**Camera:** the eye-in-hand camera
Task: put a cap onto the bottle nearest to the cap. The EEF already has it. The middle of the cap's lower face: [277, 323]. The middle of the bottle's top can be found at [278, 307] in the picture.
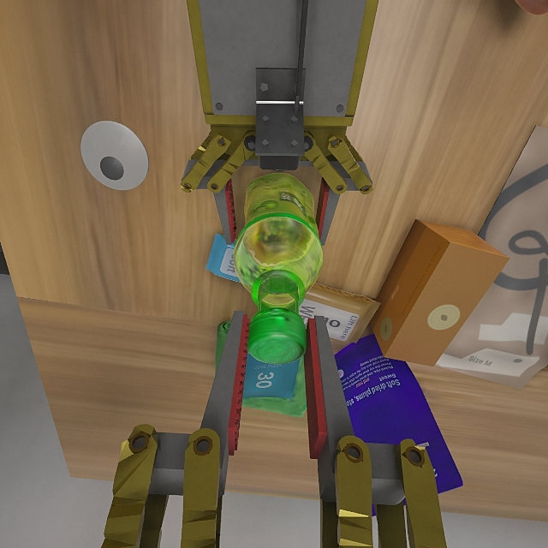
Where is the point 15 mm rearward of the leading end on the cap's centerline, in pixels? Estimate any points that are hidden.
[276, 348]
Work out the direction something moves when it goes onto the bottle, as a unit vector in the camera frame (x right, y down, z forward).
[0.01, -0.50, 0.87]
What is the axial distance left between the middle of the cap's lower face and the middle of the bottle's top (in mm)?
11.4 mm
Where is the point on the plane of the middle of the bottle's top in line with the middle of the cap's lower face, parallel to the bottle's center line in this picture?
[277, 310]
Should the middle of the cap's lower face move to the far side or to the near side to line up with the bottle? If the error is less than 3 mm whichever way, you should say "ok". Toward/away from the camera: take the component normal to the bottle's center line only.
ok
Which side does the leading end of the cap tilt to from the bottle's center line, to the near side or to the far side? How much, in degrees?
Near side, 17°
